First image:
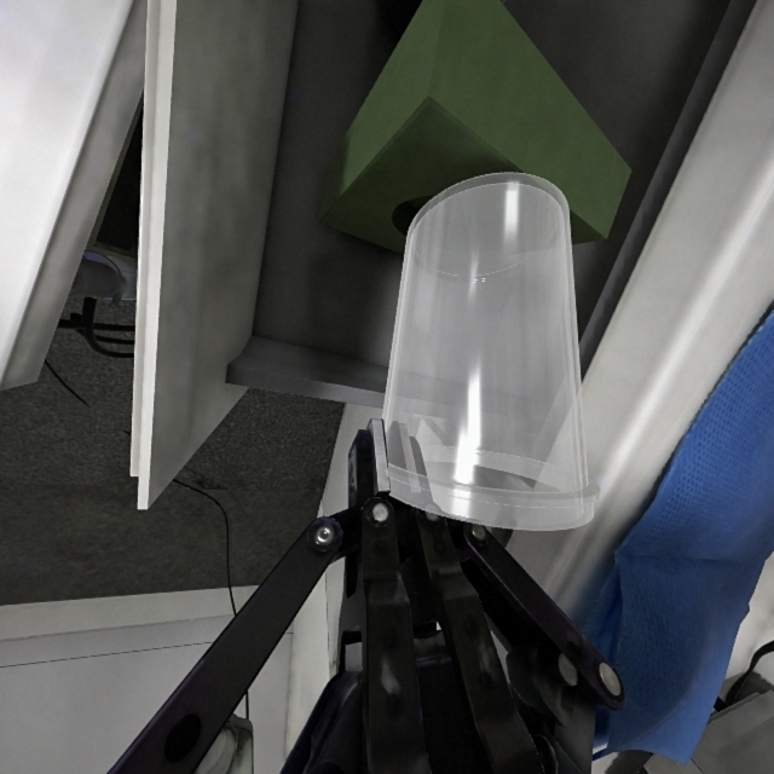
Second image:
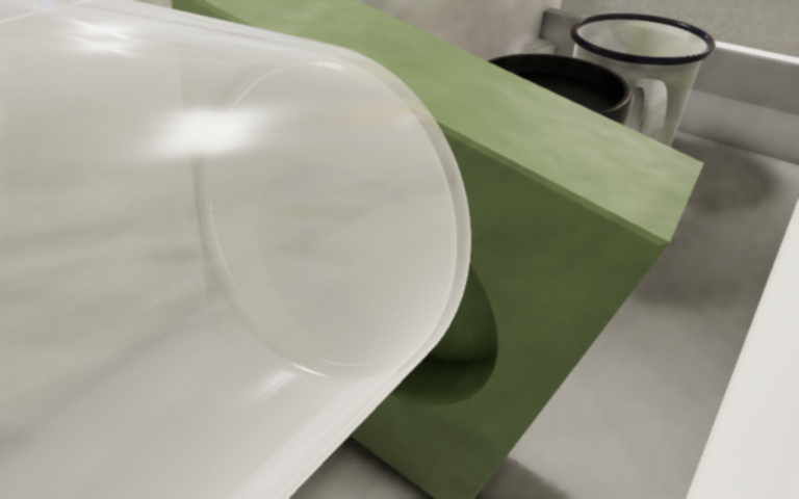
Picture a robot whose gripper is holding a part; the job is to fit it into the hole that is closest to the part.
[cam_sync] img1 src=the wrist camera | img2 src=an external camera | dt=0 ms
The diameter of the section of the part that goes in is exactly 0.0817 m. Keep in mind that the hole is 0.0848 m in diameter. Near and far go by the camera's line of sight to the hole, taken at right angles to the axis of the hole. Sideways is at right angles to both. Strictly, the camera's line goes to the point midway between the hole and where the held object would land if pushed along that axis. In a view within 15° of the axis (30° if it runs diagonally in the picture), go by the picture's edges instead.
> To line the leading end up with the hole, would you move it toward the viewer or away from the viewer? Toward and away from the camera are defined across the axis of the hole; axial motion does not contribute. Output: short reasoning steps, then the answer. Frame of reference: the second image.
The second image: leading end at [317, 222], hole at [364, 296]
The first image: leading end at [479, 239], hole at [453, 229]
Let g be the gap along the axis, d the offset away from the second image's camera, and s the offset downward in the second image
s ≈ -22.5 mm
In the second image it looks -4.4 mm out along the axis: 0.83 g + 0.56 d + 0.05 s = -4.4
In the first image it looks 14.8 mm across the axis (right is positive): -0.89 d + 0.45 s = 14.8
Solving: g = 14.9 mm, d = -28.0 mm
=> away
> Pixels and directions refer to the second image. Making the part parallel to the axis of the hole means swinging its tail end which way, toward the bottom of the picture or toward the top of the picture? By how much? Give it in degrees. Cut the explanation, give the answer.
12° down
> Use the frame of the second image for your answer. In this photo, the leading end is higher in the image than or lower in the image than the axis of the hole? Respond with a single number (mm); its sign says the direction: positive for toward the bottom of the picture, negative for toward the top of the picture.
-22.5
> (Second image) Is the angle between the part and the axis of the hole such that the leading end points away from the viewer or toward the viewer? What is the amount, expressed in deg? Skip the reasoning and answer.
16° away
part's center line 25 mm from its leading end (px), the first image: [477, 283]
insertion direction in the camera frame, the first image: [0.18, -0.95, -0.24]
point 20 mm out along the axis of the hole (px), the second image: [321, 340]
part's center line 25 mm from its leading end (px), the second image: [237, 247]
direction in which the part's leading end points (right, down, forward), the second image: [0.51, -0.24, 0.83]
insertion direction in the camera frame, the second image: [0.54, -0.53, 0.65]
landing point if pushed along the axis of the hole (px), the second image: [355, 192]
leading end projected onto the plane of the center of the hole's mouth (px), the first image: [486, 208]
